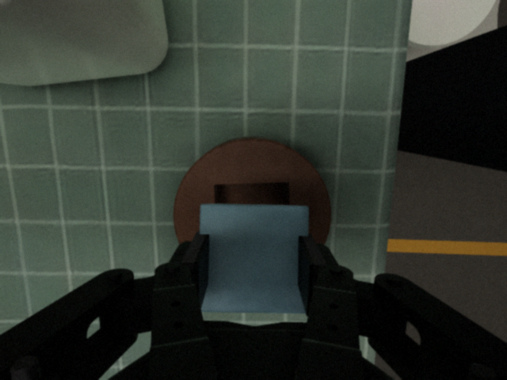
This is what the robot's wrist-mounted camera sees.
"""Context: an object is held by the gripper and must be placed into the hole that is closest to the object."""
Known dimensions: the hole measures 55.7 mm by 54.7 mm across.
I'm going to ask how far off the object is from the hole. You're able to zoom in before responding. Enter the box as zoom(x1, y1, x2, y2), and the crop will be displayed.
zoom(110, 130, 350, 370)
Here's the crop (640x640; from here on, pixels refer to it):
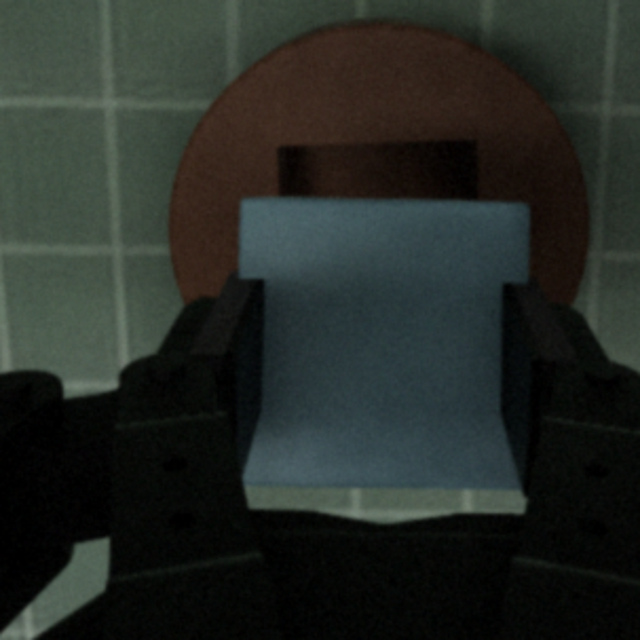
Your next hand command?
Swing the object's tail end 15° away from the camera, pivoting on its leading end. Turn it 3° counterclockwise, as seen from its tail end. Move the object 0.003 m toward the camera. Then push it straight in.
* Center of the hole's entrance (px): (380, 237)
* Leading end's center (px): (380, 305)
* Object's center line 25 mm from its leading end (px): (381, 321)
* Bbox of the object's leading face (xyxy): [268, 196, 490, 415]
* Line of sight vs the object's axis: 7°
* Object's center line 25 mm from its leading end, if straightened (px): (382, 351)
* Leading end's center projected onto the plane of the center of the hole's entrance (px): (377, 248)
